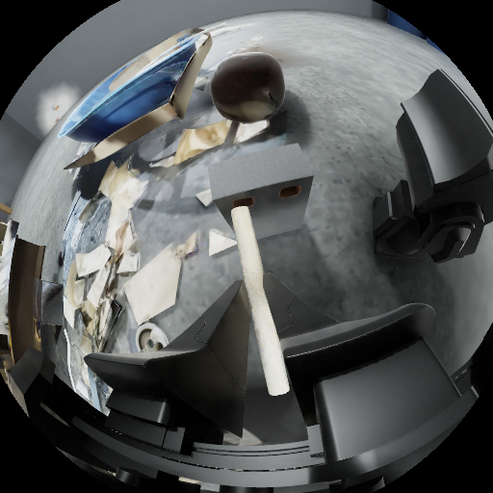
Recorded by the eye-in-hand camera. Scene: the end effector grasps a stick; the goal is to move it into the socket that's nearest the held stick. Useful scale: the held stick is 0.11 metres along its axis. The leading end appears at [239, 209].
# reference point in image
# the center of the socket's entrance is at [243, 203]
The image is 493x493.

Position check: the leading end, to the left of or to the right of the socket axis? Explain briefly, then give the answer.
Leading end at [239, 209], socket at [243, 203]
Gap along the axis ≈ 6.3 mm
Pushed straight in, it lands at [237, 201]
Its miss has a component of 4.9 px to the left
Scale that way ≈ 1.54 px/mm
Offset = 4.9 / 1.54 = 3.2 mm
Answer: Left

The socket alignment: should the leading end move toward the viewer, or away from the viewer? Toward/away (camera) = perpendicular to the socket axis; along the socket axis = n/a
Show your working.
Leading end at [239, 209], socket at [243, 203]
Gap along the axis ≈ 6.3 mm
Pushed straight in, it lands at [237, 201]
Its miss has a component of 3.3 px toward the viewer
Scale that way ≈ 0.8 px/mm
Offset = 3.3 / 0.8 = 4.1 mm
Answer: Away

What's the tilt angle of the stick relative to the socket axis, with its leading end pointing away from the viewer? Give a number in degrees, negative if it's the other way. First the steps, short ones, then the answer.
If it were straight, the stick would be seen about 61° from end-on
It's seen about 59° from end-on
Its tail end leans 61 - 59 = 2° toward the viewer, so its leading end points away from the viewer
Answer: 2
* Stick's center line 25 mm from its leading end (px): [247, 246]
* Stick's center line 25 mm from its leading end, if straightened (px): [247, 246]
